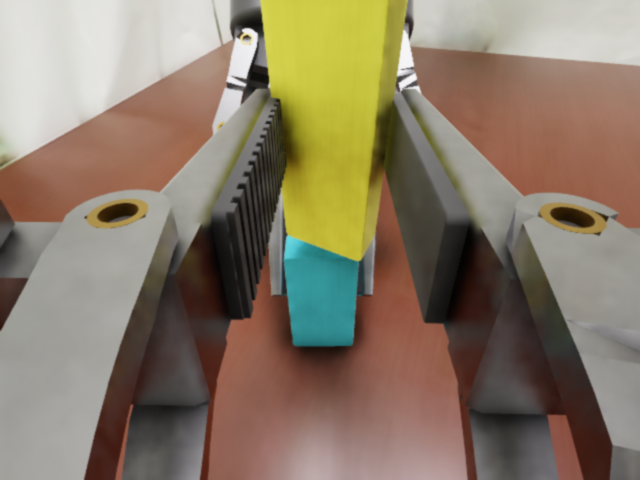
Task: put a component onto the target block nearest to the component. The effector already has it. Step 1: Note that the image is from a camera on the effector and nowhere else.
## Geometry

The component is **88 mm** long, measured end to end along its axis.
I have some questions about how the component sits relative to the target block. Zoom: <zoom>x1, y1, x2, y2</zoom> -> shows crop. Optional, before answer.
<zoom>110, 0, 500, 390</zoom>
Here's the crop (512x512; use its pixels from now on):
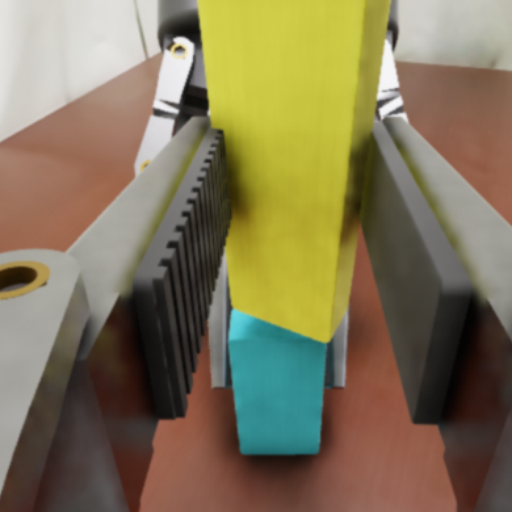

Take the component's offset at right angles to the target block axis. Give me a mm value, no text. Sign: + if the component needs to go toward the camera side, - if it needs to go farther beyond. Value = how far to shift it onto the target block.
-8.0

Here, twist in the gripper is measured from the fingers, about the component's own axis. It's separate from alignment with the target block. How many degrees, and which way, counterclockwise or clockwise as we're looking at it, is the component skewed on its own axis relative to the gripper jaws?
25.4 degrees clockwise

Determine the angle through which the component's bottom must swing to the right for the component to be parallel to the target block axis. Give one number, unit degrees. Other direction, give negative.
0.5

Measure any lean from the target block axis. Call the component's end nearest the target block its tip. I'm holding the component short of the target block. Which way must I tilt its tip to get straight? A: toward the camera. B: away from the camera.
A

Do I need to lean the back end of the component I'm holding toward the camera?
No.

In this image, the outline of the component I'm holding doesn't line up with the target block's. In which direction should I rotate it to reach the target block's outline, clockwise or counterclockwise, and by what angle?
Counterclockwise, 26.8°.

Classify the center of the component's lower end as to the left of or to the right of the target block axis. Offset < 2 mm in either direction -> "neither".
right

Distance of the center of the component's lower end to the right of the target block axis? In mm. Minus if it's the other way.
3.5

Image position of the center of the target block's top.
(277,322)

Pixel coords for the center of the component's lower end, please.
(289,310)

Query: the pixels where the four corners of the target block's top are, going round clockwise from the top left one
(231,306), (323,305), (326,338), (227,340)

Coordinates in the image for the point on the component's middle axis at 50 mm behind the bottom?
(291,136)

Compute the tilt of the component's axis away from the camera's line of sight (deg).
42.4°

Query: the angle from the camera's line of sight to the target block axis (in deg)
46.9°

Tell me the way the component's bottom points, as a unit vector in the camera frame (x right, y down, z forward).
[0.01, 0.67, 0.74]

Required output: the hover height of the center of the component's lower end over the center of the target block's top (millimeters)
11.7 mm

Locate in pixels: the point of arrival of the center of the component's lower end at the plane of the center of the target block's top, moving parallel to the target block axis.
(289,341)
